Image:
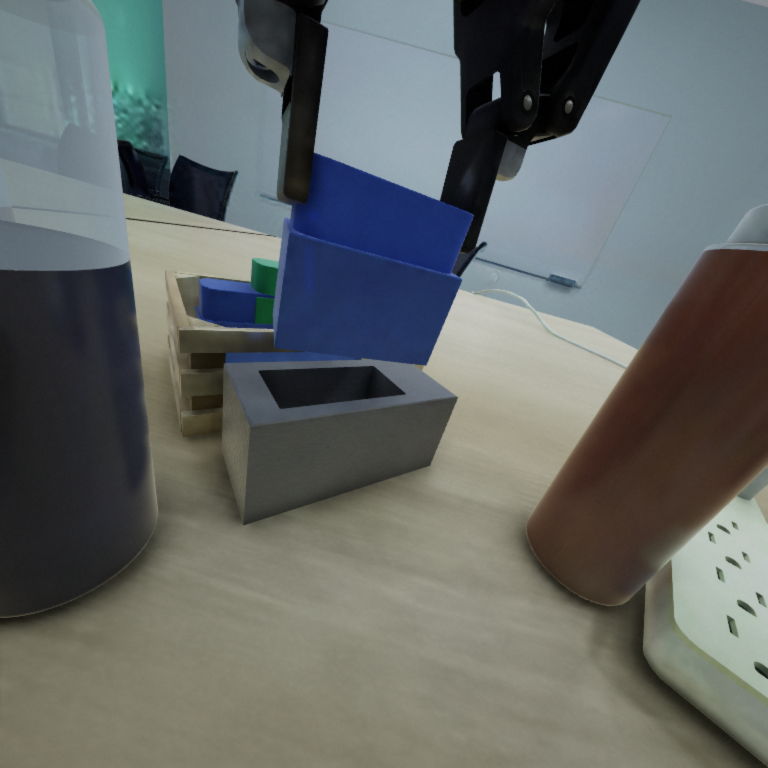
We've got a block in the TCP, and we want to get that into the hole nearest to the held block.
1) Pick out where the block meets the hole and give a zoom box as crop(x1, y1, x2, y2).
crop(50, 110, 460, 520)
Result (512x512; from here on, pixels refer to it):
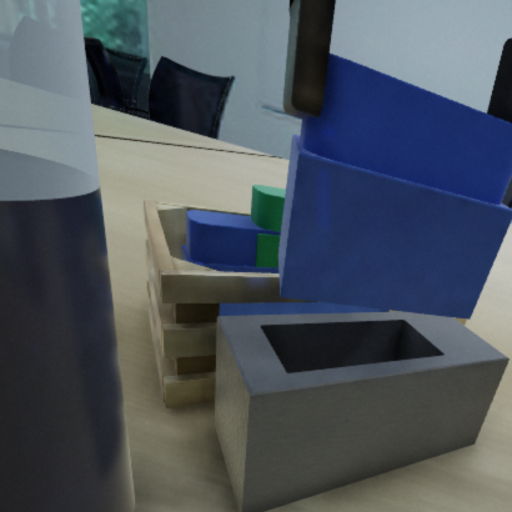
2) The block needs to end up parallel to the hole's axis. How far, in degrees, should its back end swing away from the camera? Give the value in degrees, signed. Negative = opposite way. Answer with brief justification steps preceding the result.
If it were straight, the block would be seen about 71° from end-on
It's seen about 67° from end-on
Its back end leans 71 - 67 = 4° nearer to the camera, so its lower end points further from the camera
Answer: 4
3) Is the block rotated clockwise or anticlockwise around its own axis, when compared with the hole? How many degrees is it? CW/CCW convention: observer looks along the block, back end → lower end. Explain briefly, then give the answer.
Across its lower end, its midline runs from (279, 273) to (454, 298)
Matched to the hole, that would run from (283, 285) to (444, 288)
So it's rolled about 15° clockwise
Answer: clockwise, 15 degrees
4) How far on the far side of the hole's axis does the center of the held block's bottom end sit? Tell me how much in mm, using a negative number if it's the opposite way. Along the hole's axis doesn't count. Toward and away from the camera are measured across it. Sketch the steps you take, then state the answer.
Lower end at (375, 287), hole at (357, 341)
Gap along the axis ≈ 24.3 mm
Pushed straight in, it lands at (362, 347)
Its miss has a component of 5.9 px nearer to the camera
Scale that way ≈ 1.24 px/mm
Offset = 5.9 / 1.24 = 4.8 mm
Answer: -4.8
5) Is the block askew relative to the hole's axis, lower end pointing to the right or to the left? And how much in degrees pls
left, 3 degrees
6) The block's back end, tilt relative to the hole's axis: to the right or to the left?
right
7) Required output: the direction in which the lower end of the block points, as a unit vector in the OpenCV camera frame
[-0.29, 0.82, 0.49]
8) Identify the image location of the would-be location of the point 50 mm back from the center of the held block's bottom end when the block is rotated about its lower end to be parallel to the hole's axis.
(409, 125)
